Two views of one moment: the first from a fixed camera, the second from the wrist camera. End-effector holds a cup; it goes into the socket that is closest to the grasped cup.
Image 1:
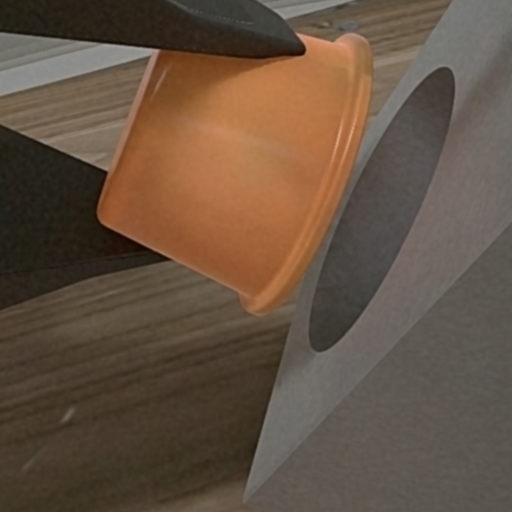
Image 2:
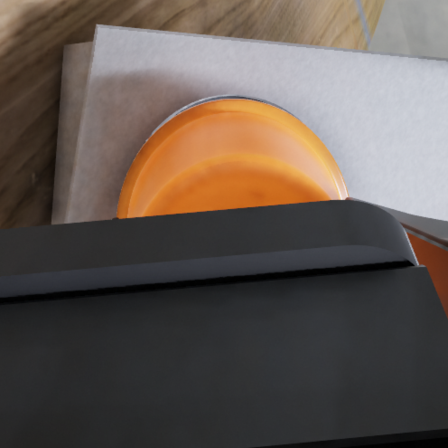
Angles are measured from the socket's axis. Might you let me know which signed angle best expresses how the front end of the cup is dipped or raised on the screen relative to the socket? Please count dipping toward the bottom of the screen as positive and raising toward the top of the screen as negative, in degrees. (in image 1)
-4°

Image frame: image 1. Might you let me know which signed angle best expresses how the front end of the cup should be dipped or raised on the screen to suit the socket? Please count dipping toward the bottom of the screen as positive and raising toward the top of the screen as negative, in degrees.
+4°

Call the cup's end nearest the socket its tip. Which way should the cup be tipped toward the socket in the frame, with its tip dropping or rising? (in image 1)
dropping

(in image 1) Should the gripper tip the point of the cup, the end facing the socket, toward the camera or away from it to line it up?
Toward the camera

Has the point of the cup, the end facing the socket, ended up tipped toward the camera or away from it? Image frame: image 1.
Away from it

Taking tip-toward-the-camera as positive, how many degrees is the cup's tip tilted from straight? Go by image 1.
-7 degrees
